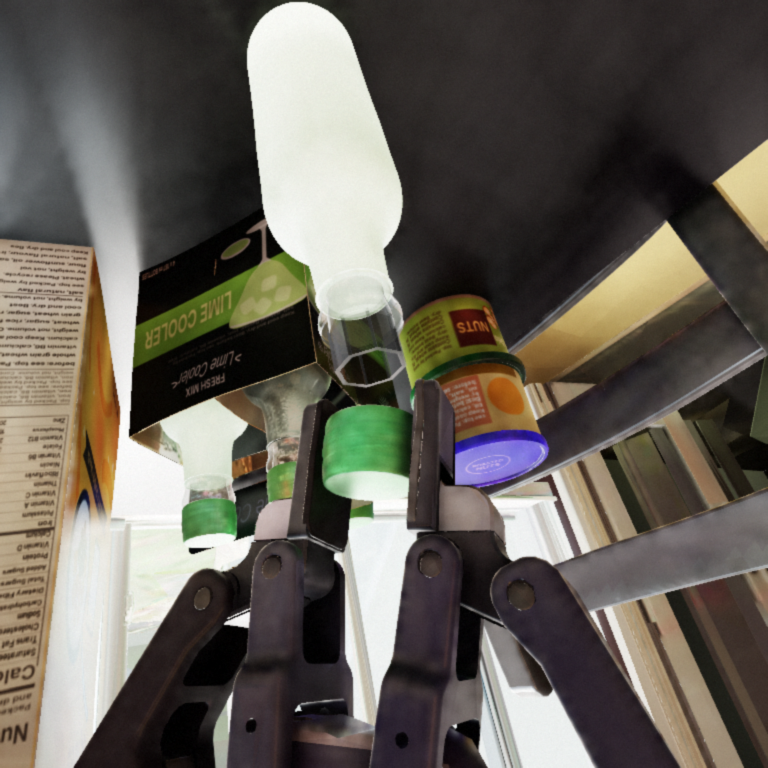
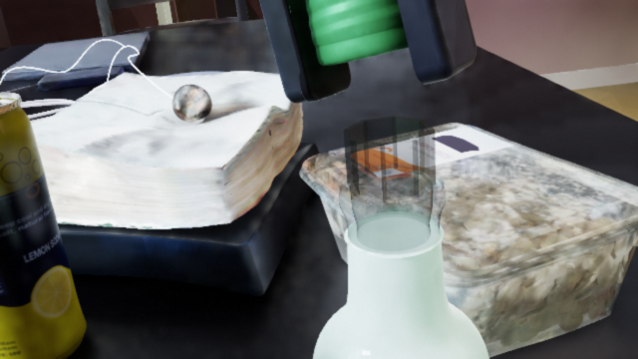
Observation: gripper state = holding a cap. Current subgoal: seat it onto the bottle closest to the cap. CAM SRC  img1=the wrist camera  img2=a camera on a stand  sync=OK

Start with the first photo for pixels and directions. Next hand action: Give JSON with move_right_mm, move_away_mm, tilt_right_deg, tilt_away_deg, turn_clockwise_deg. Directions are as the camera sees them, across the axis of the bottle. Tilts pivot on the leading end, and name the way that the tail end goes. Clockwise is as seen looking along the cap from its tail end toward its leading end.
{"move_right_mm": 2.7, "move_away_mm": 0.0, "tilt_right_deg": 13, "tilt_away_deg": 2, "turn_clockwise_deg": 0}
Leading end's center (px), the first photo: x=373, y=424
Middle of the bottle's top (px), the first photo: x=371, y=368
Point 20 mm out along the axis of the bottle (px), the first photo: x=385, y=431
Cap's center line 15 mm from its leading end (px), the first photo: x=372, y=477
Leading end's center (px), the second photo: x=375, y=54
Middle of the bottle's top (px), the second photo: x=388, y=129
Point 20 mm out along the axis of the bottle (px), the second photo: x=384, y=42
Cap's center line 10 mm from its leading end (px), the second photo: x=365, y=9
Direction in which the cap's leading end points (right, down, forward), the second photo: [0.22, 0.95, 0.21]
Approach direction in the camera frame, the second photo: [0.09, 0.92, 0.38]
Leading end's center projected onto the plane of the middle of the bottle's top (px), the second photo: x=379, y=127
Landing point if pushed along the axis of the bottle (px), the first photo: x=362, y=370
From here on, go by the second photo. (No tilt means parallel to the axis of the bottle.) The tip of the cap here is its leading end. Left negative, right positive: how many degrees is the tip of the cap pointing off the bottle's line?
9°
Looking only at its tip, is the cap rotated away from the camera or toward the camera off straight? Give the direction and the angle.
Toward the camera, 9°
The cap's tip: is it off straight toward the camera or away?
Toward, by 9°.
